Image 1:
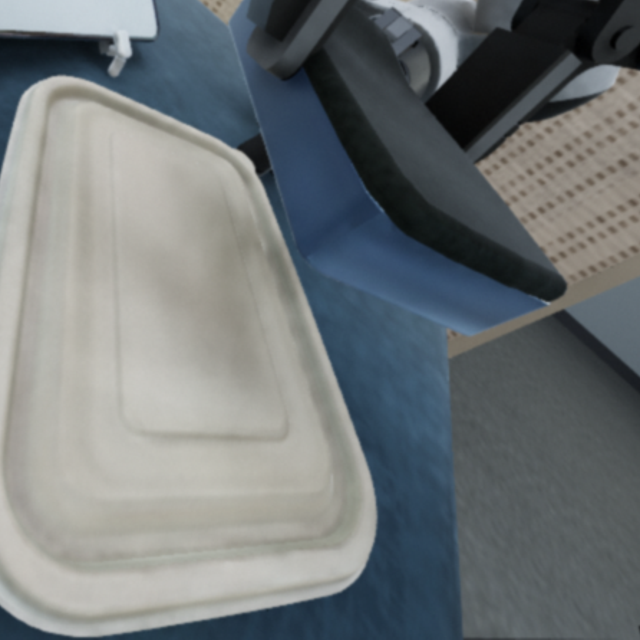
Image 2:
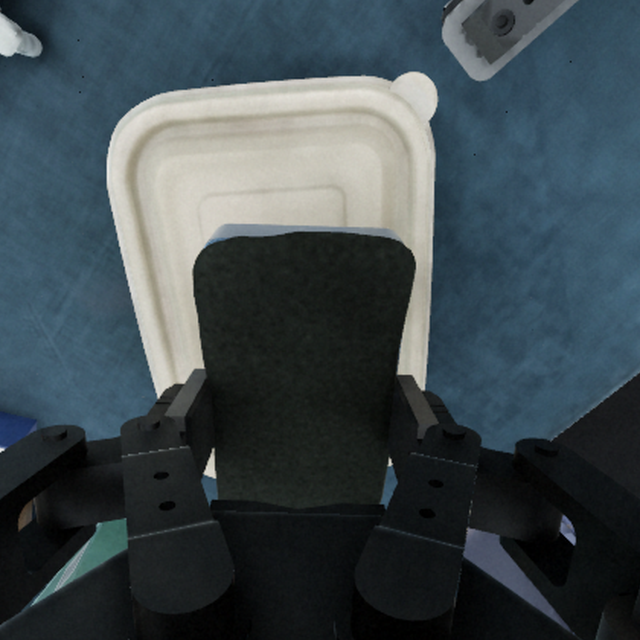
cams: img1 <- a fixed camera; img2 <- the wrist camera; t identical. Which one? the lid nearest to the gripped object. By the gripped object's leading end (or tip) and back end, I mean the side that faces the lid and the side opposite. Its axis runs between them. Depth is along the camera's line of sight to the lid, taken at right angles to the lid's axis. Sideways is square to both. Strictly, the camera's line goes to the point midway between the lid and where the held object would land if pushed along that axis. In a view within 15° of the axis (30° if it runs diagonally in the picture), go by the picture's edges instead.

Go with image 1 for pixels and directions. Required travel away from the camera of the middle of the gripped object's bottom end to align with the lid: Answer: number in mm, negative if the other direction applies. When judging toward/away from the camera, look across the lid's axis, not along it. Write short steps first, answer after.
Image 1: leading end at [322, 145], lid at [188, 256]
Image 2: leading end at [302, 385], lid at [281, 328]
Let g be the gap along the axis, d the offset away from image 1's camera, and s the offset downward in image 1
s ≈ 4.6 mm
In image 1 it looks 49.1 mm out along the axis: 0.78 g + 0.62 d - 0.01 s = 49.1
In image 2 it looks 17.8 mm out along the axis: 0.44 g - 0.77 d + 0.45 s = 17.8
Solving: g = 54.5 mm, d = 10.7 mm
Final answer: -10.7
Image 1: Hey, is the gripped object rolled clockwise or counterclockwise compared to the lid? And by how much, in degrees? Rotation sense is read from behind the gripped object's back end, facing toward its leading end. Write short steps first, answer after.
Across its leading end, its midline runs from [249, 101] to [384, 181]
Matched to the lid, that would run from [251, 107] to [381, 176]
So it's rolled about 5° clockwise
Final answer: Clockwise, 5°
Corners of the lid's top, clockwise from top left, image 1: [109, 124], [221, 170], [299, 442], [120, 429]
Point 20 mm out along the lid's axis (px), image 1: [223, 220]
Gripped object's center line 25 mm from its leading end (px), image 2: [301, 433]
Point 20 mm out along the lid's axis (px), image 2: [278, 350]
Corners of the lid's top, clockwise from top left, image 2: [193, 194], [344, 185], [351, 432], [233, 437]
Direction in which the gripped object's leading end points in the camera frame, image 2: [0.00, -0.50, 0.87]
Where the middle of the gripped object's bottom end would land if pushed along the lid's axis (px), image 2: [306, 316]
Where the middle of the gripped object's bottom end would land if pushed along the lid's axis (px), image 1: [210, 252]
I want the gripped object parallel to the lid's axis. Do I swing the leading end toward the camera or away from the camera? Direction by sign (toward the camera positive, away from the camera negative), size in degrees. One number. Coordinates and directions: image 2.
-1
